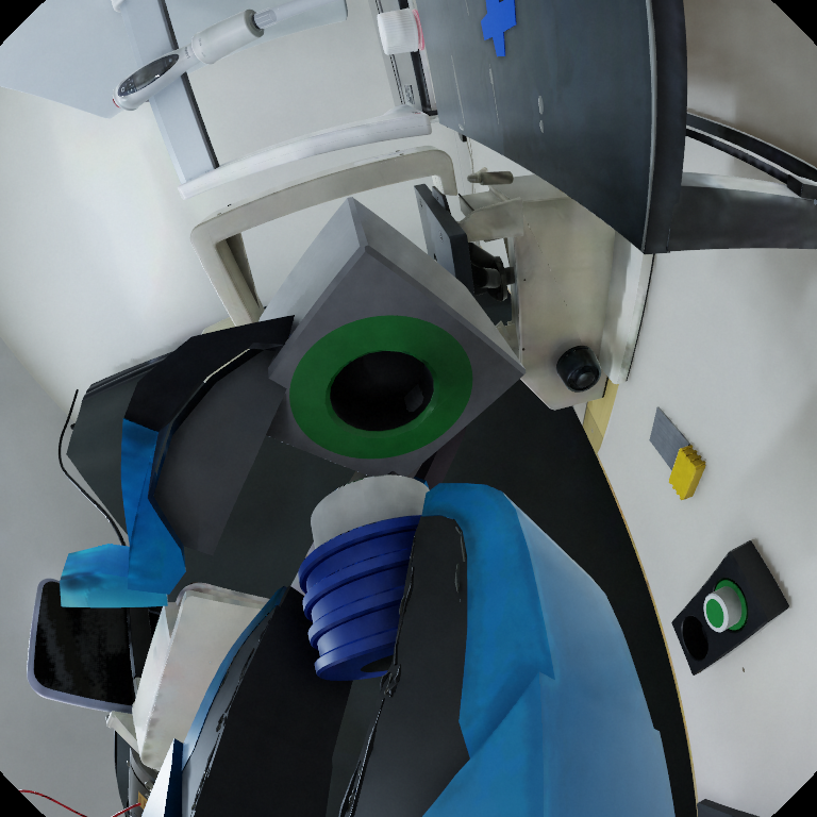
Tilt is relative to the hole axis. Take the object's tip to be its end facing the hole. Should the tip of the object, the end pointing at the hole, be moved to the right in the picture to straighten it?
Yes
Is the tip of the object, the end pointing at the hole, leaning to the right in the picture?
No
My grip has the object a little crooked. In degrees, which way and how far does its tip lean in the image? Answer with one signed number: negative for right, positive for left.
5.0°
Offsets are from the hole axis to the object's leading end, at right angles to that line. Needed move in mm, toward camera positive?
6.2 mm
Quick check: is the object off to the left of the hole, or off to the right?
It's off to the left.
